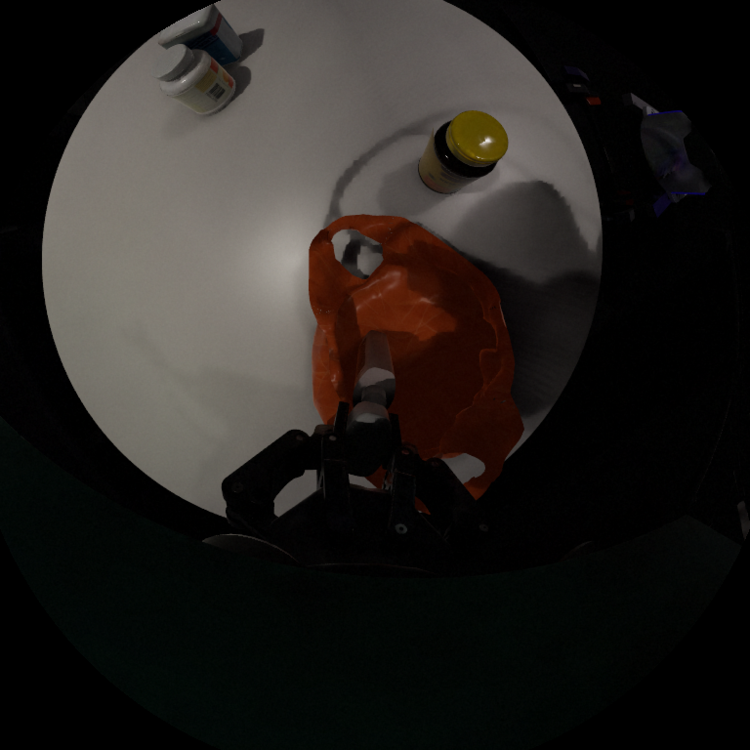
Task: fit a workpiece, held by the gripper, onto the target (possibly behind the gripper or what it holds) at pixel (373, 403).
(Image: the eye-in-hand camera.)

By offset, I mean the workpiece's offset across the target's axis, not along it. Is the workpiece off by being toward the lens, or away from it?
Away from the lens, 10.8 mm.

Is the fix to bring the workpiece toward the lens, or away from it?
Toward the lens, 10.8 mm.

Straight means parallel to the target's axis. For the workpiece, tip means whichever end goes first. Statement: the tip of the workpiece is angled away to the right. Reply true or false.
false

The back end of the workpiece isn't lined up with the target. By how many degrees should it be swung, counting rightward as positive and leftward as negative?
-2.8°

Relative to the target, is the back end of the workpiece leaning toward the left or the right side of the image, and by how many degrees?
Toward the right side, 2.8 degrees

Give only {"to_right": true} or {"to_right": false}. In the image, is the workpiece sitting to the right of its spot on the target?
{"to_right": false}

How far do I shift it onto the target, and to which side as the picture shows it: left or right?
6.5 mm to the right

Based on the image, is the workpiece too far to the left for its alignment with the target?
Yes

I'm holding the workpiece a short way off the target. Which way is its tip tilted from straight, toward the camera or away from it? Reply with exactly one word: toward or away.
away

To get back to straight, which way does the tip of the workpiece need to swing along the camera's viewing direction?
Toward the camera
